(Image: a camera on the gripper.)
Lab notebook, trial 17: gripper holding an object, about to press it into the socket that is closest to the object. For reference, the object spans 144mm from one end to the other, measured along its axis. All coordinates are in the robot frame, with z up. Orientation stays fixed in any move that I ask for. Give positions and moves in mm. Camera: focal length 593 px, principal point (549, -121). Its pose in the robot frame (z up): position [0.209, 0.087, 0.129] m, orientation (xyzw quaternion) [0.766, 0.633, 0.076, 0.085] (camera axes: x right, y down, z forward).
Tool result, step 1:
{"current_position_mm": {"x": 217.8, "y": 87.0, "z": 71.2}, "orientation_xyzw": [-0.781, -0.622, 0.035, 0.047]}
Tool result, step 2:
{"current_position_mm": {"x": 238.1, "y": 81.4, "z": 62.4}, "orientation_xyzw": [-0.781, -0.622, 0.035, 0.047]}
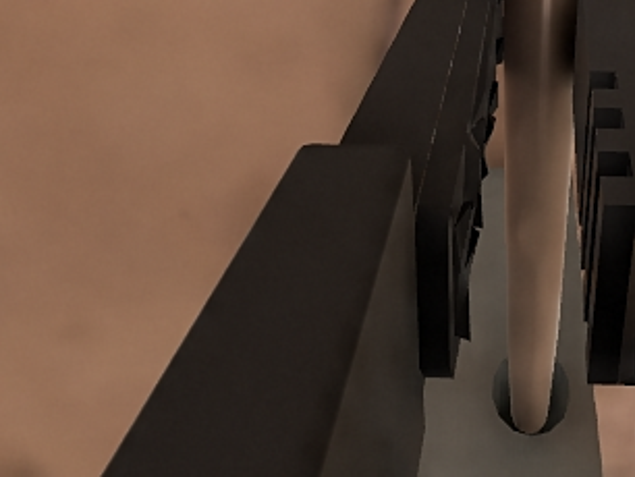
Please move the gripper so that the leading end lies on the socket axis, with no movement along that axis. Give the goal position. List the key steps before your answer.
Now at {"x": 238.1, "y": 81.4, "z": 62.4}
Move by {"x": 0.0, "y": 0.1, "z": -5.4}
x: 238.1 + 0.0 = 238.1
y: 81.4 + 0.1 = 81.5
z: 62.4 - 5.4 = 57.0
Answer: {"x": 238.1, "y": 81.5, "z": 57.0}
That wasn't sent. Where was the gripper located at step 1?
{"x": 217.8, "y": 87.0, "z": 71.2}
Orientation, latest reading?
[-0.781, -0.622, 0.035, 0.047]
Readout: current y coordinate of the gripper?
81.4
